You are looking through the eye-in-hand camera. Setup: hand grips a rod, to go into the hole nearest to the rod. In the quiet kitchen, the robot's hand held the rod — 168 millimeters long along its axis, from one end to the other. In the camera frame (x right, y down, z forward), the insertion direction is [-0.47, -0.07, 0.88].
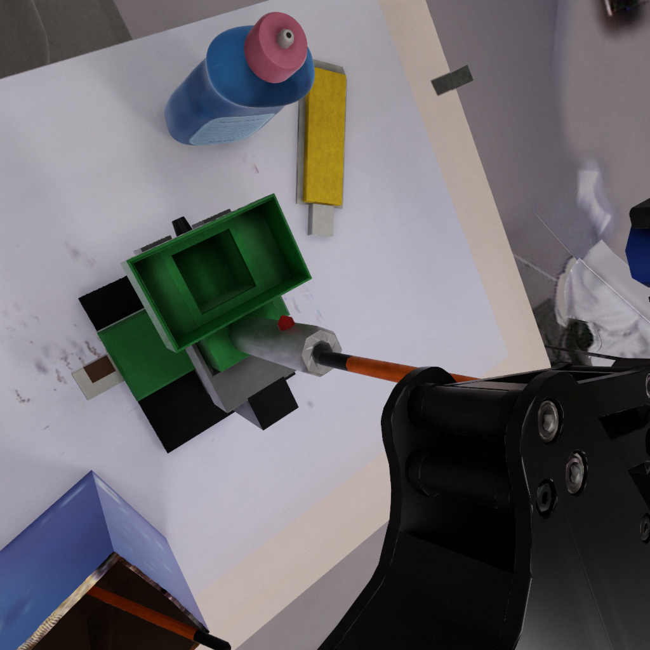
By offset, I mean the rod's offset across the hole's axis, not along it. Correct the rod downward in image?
No
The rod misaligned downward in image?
Yes
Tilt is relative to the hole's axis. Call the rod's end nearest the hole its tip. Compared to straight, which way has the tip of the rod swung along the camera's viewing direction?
Toward the camera
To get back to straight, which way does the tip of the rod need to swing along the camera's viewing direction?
Away from the camera
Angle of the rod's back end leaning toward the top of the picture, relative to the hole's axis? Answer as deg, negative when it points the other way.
1
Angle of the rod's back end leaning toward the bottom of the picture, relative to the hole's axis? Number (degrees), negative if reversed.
-1
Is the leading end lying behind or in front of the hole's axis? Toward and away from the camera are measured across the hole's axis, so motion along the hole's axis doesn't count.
in front
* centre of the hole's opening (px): (322, 352)
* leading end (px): (321, 357)
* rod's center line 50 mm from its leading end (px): (383, 370)
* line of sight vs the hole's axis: 28°
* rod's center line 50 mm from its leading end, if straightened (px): (380, 372)
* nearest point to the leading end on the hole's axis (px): (327, 353)
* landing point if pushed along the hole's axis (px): (316, 356)
